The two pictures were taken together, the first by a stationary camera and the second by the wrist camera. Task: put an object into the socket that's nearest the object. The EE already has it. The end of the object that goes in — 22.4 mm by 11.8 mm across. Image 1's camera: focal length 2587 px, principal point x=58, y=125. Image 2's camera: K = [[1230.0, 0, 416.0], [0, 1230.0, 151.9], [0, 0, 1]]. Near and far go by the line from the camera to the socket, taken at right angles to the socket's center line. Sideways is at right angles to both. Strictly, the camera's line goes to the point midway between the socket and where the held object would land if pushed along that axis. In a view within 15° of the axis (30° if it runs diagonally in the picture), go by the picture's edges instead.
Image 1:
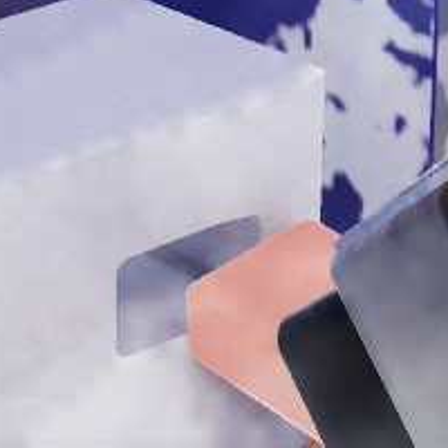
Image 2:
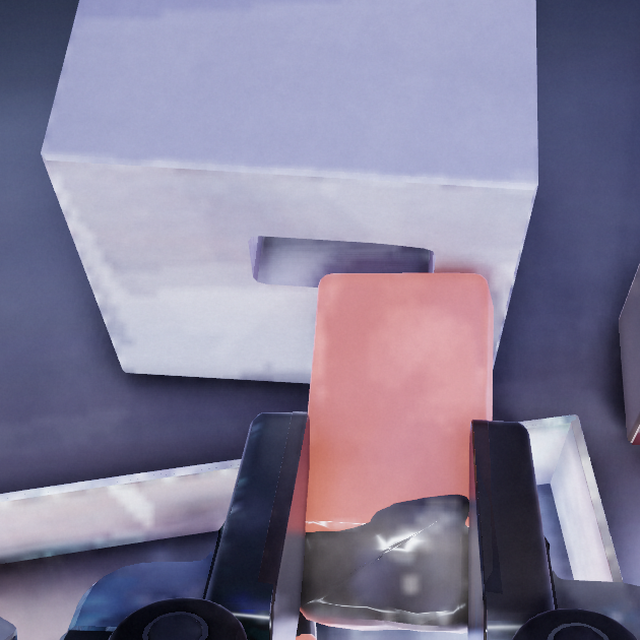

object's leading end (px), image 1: x=246, y=280
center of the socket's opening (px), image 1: x=190, y=284
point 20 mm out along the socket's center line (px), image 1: x=304, y=341
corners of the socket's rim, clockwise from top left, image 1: x=115, y=262, x=262, y=206, x=259, y=304, x=116, y=363
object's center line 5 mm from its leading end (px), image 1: x=274, y=298
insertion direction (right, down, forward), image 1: [-0.64, -0.29, 0.71]
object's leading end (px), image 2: x=407, y=283
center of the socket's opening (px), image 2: x=342, y=266
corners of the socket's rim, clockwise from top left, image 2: x=247, y=235, x=437, y=246, x=431, y=295, x=253, y=284
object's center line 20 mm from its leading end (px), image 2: x=400, y=432
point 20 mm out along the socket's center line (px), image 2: x=330, y=409
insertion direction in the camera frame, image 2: [0.04, -0.83, 0.55]
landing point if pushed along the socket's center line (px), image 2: x=407, y=277
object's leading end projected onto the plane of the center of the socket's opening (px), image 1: x=241, y=278
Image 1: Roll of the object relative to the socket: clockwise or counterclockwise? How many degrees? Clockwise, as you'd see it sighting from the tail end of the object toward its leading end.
10 degrees counterclockwise
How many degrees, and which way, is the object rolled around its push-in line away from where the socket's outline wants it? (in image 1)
10° counterclockwise.
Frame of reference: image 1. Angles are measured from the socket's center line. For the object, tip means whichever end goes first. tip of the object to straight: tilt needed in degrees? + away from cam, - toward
+4°
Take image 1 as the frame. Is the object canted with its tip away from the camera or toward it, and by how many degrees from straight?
Tip toward the camera, 4°
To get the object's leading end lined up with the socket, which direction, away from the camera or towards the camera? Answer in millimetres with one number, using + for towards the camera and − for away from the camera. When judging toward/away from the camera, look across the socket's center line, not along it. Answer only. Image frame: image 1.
8
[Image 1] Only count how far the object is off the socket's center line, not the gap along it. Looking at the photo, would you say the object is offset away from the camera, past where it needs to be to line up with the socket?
Yes
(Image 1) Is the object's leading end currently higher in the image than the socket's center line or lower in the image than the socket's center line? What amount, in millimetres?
4 mm higher
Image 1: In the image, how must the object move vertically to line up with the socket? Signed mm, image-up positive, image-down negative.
-4 mm
